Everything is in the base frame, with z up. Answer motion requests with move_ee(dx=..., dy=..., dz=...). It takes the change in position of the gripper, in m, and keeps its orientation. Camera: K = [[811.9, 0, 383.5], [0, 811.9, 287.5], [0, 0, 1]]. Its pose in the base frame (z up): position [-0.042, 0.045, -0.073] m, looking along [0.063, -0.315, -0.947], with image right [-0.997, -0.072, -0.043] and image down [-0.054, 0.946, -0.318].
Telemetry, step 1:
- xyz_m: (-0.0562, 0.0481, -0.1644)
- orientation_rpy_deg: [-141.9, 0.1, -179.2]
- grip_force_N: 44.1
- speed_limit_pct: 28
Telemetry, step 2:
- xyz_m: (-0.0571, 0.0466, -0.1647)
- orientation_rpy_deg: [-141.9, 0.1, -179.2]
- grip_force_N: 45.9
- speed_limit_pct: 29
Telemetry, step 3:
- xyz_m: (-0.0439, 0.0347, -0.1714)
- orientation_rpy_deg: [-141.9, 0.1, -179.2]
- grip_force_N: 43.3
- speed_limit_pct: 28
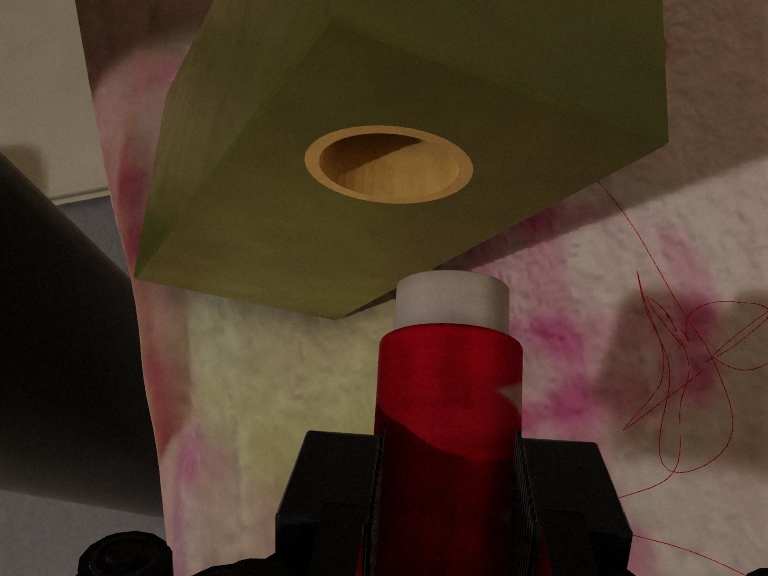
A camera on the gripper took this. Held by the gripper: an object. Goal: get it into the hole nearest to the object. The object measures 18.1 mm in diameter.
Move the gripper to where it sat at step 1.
move_ee(dx=-0.0123, dy=0.0134, dz=0.0070)
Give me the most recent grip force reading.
43.3 N
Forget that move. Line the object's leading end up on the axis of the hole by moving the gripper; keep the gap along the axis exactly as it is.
move_ee(dx=0.0094, dy=0.0000, dz=0.0014)
